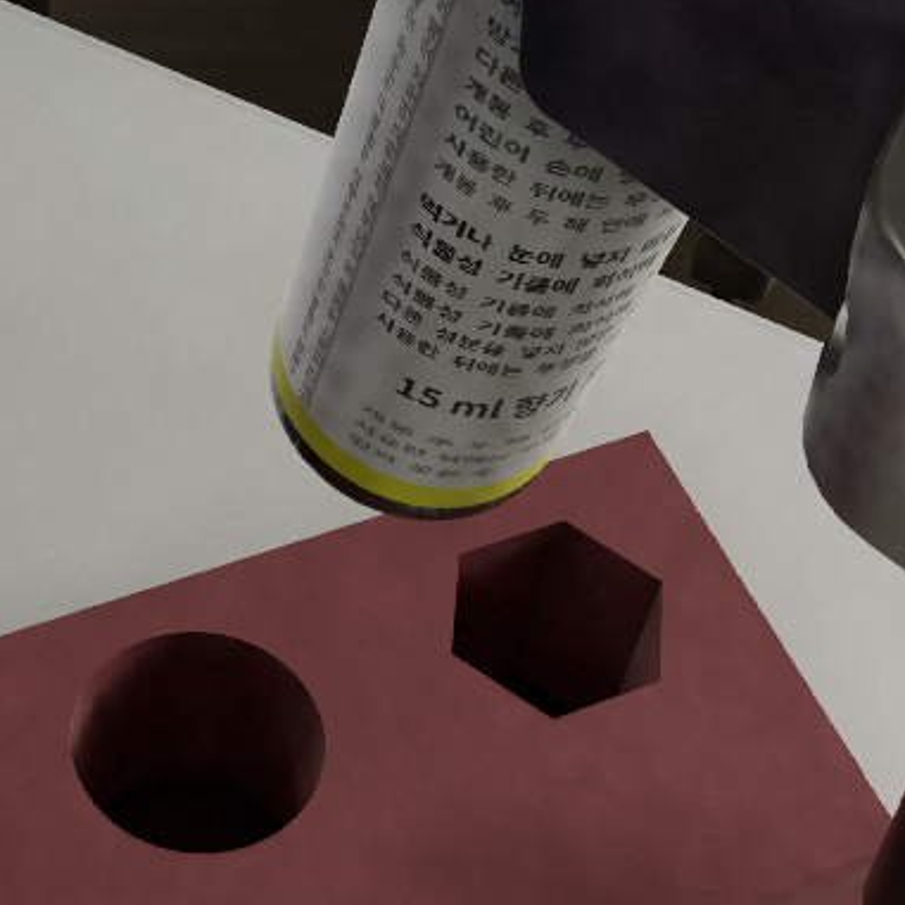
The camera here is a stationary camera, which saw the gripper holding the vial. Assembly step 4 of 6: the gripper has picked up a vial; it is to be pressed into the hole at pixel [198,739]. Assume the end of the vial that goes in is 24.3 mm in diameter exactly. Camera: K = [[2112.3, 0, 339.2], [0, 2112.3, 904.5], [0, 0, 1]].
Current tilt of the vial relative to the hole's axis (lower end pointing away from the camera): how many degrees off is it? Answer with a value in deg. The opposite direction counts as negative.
7
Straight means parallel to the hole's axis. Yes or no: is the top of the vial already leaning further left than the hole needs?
no
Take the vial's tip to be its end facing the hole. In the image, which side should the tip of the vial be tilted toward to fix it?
Right
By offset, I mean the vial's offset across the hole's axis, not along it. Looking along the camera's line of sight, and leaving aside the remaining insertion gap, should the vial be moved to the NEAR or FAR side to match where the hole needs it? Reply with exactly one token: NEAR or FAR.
NEAR
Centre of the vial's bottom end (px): (411, 396)
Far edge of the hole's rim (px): (214, 633)
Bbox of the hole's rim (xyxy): [70, 632, 325, 853]
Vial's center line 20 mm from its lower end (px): (482, 243)
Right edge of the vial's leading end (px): (552, 428)
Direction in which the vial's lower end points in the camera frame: [-0.22, 0.32, 0.92]
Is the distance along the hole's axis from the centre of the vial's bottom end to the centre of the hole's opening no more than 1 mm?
No
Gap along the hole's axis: 51.6 mm
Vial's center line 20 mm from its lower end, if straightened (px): (447, 210)
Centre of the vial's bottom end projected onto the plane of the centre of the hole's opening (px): (346, 732)
